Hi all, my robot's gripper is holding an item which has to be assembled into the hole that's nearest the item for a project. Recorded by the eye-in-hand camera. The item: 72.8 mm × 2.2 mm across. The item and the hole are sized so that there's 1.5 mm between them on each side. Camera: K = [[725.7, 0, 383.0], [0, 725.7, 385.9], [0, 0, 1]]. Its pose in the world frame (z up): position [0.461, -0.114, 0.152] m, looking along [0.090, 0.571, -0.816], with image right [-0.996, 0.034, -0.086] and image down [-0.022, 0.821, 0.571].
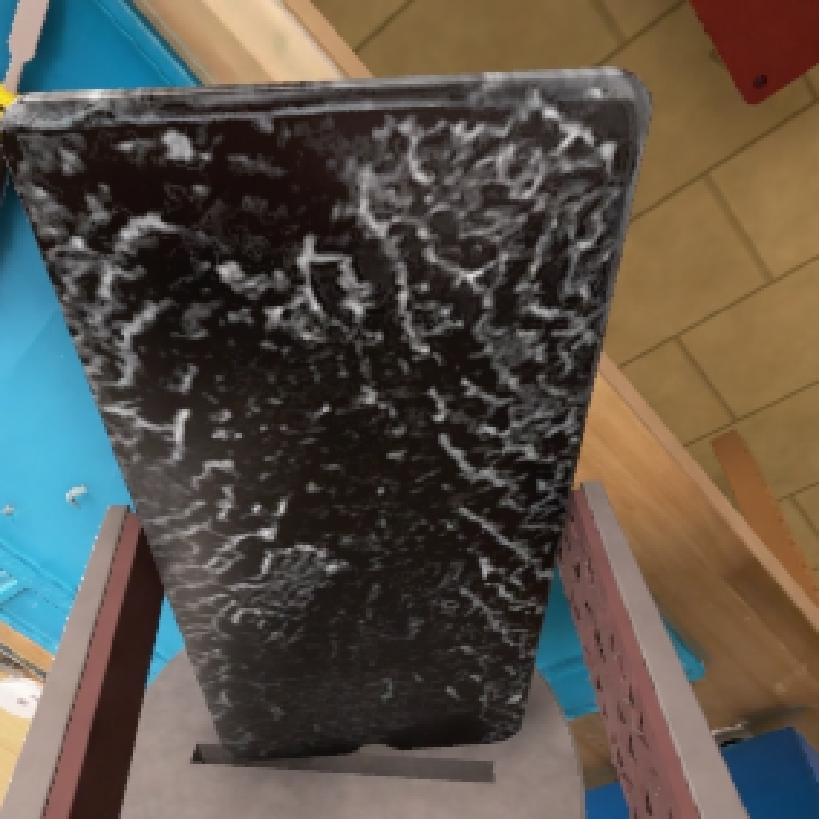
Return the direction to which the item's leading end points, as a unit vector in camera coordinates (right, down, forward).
[0.02, 0.77, 0.64]
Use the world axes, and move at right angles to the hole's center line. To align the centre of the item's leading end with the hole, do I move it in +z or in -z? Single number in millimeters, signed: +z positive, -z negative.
3.7
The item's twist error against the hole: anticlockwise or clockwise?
The twist error is anticlockwise.
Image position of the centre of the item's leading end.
(374, 748)
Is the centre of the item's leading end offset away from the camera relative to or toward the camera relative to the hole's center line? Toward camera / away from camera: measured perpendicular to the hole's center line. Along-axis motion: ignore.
away
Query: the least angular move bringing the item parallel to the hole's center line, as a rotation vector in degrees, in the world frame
[5, 0, 1]
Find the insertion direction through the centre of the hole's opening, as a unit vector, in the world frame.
[0.00, 1.00, 0.00]
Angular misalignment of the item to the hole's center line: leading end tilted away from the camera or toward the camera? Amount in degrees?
away, 5°
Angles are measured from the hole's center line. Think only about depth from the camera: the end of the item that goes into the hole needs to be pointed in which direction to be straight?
Toward the camera
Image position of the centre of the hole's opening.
(341, 762)
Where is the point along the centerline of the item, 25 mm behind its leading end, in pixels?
(370, 699)
